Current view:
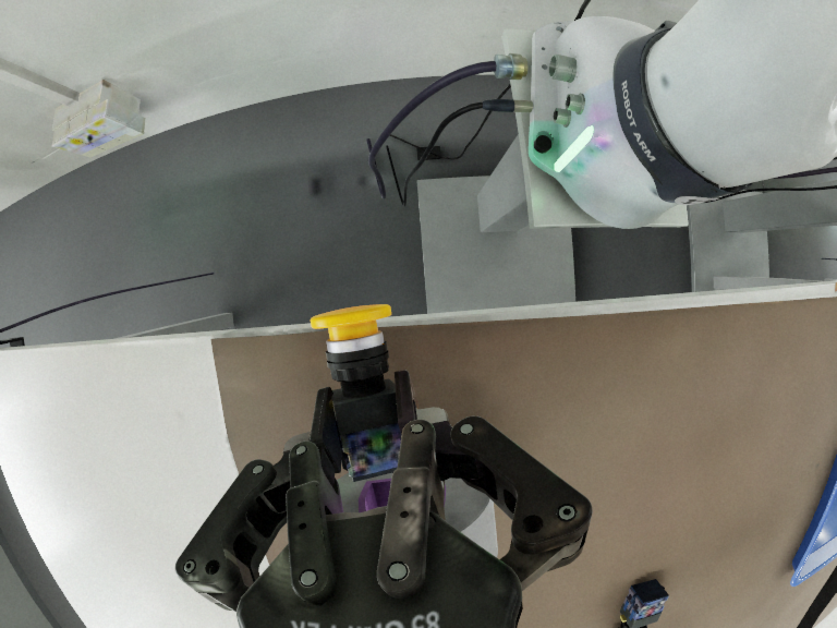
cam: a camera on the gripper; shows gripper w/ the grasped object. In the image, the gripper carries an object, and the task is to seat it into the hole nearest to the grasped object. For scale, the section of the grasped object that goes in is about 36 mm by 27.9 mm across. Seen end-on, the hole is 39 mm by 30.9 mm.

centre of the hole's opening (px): (401,493)
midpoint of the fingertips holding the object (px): (367,393)
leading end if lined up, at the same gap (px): (394,460)
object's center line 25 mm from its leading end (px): (369,417)
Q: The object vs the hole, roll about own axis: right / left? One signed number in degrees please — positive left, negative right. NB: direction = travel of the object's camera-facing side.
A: -16
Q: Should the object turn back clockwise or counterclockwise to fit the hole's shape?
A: clockwise
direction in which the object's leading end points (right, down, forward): [0.15, 0.99, 0.08]
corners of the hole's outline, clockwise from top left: (367,483), (436,473), (441,504), (362,515)
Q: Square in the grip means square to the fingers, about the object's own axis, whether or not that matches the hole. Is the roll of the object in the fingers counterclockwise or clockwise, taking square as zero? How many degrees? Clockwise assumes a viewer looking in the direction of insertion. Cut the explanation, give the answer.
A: 17° counterclockwise
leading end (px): (378,463)
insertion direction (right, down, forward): [0.16, 0.98, 0.10]
